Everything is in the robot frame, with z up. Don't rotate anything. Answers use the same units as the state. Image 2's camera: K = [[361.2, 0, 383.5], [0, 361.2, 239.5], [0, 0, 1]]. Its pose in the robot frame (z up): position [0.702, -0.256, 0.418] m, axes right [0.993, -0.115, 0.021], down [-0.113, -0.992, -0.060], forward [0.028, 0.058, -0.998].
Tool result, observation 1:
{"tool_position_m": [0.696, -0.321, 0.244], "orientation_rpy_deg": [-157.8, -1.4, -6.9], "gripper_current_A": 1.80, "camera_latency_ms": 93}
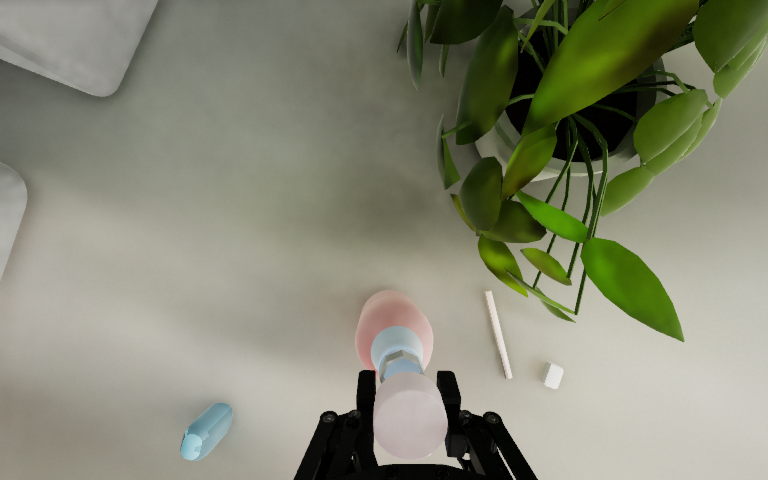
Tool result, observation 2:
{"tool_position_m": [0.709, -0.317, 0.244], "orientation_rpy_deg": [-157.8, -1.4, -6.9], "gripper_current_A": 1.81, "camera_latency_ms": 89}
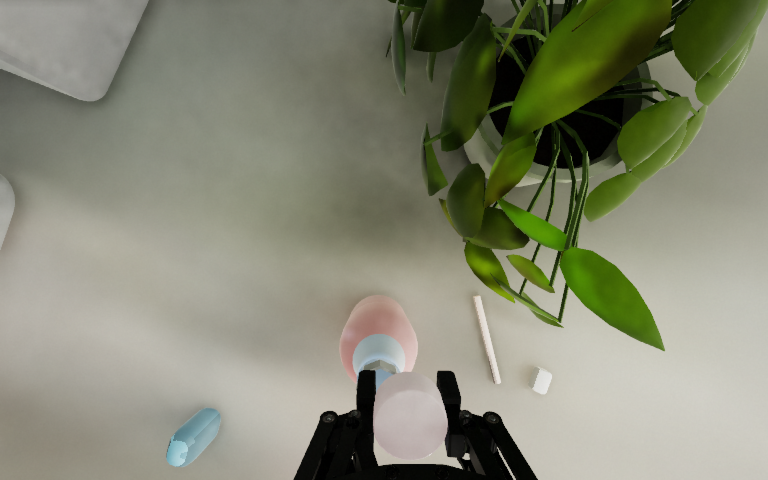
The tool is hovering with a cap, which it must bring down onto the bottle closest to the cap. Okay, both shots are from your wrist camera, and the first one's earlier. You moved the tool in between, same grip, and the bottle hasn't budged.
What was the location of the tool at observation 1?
[0.696, -0.321, 0.244]
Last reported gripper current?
1.81 A
